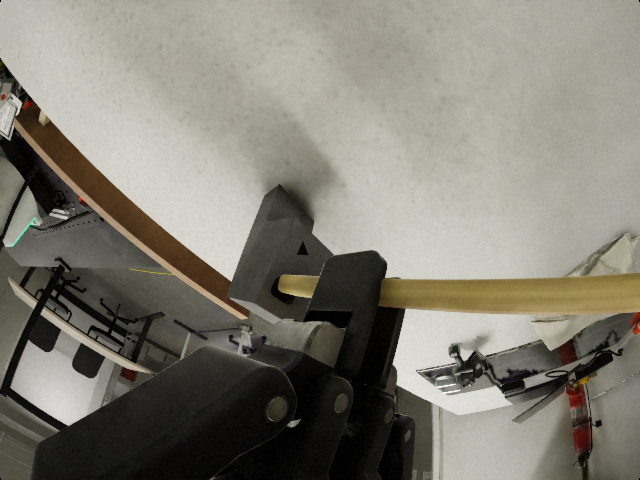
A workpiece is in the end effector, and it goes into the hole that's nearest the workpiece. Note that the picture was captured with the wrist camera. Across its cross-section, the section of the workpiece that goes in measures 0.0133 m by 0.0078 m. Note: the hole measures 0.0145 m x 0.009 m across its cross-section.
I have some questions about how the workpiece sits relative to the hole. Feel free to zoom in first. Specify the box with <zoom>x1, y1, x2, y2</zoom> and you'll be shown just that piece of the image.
<zoom>240, 230, 340, 330</zoom>
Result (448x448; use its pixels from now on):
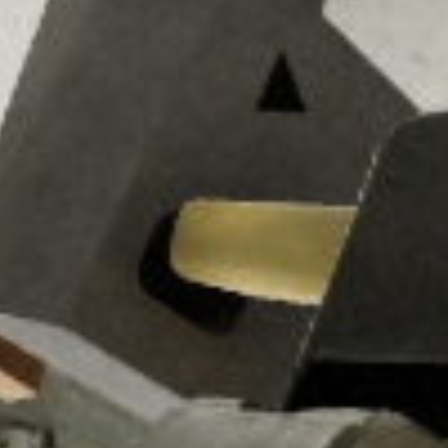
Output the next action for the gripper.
Swing the workpiece's back end 3.5° away from the camera, pivoting on its leading end. Turn it 15.9° clockwise, as seen from its back end. Move the workpiece 3.1 mm down in the image. Then guide it straight in.
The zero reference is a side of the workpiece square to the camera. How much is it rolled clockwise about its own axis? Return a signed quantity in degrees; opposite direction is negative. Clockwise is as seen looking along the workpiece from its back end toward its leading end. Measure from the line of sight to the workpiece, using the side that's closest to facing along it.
7.7
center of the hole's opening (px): (197, 276)
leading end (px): (213, 247)
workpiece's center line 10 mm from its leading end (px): (278, 253)
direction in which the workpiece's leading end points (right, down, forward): [-0.69, 0.06, 0.72]
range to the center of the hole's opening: 12.4 cm
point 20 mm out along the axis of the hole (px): (343, 294)
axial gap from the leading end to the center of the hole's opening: 1.9 mm
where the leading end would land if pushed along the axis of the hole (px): (200, 245)
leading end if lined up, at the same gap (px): (210, 277)
